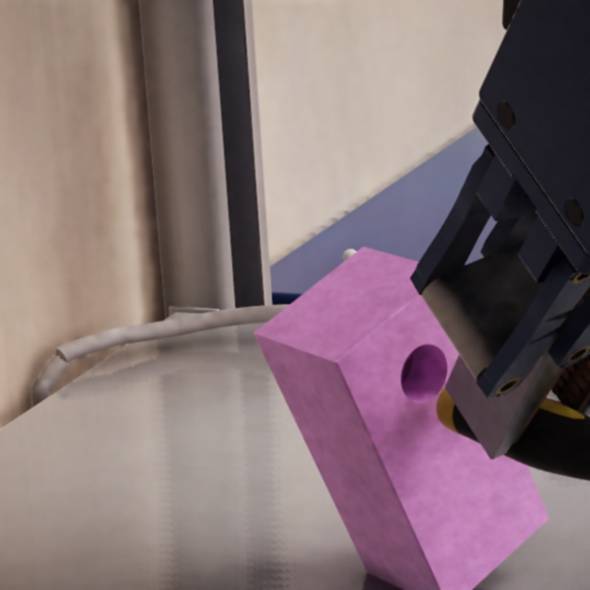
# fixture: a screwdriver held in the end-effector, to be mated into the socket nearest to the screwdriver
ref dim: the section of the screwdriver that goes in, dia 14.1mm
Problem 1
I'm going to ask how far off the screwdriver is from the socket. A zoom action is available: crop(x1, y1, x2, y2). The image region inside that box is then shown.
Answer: crop(330, 270, 590, 530)
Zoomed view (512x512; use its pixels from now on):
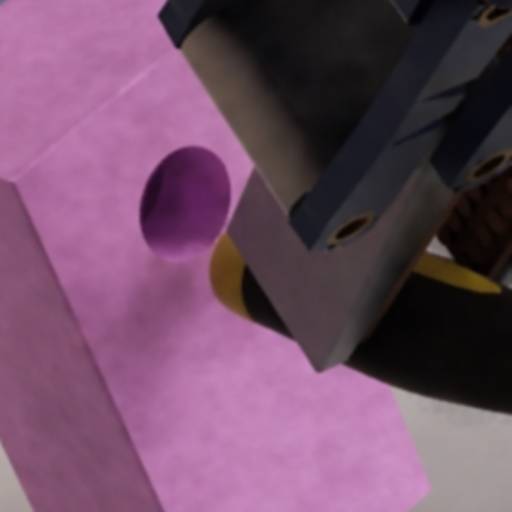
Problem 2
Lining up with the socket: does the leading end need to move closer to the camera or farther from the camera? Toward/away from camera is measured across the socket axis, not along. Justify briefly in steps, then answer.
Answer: Leading end at (233, 260), socket at (185, 204)
Gap along the axis ≈ 5.9 mm
Pushed straight in, it lands at (204, 249)
Its miss has a component of 33.1 px farther from the camera
Scale that way ≈ 5.66 px/mm
Offset = 33.1 / 5.66 = 5.8 mm
So: closer
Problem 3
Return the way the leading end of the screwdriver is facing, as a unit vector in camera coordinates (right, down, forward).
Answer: [-0.60, -0.18, 0.78]
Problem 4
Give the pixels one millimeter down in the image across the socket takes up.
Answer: 7.7
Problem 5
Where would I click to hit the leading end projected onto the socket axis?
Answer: (214, 214)
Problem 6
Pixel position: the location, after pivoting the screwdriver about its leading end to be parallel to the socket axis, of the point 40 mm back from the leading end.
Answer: (448, 336)
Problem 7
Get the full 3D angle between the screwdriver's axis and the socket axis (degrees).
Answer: 1°
